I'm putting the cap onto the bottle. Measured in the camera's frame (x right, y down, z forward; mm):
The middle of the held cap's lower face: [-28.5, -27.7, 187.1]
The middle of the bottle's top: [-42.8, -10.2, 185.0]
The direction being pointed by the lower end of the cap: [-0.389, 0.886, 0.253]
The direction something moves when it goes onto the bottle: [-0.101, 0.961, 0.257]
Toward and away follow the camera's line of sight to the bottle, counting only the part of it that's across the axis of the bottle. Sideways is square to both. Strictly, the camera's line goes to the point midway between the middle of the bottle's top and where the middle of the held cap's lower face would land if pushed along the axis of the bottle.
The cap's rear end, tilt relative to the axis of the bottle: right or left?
Right

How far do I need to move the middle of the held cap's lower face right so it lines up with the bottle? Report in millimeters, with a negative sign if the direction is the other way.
-13.6

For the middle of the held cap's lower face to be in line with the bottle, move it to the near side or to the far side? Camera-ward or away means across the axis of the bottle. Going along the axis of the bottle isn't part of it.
Near side

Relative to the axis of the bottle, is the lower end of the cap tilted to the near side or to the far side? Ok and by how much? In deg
3.9° to the far side
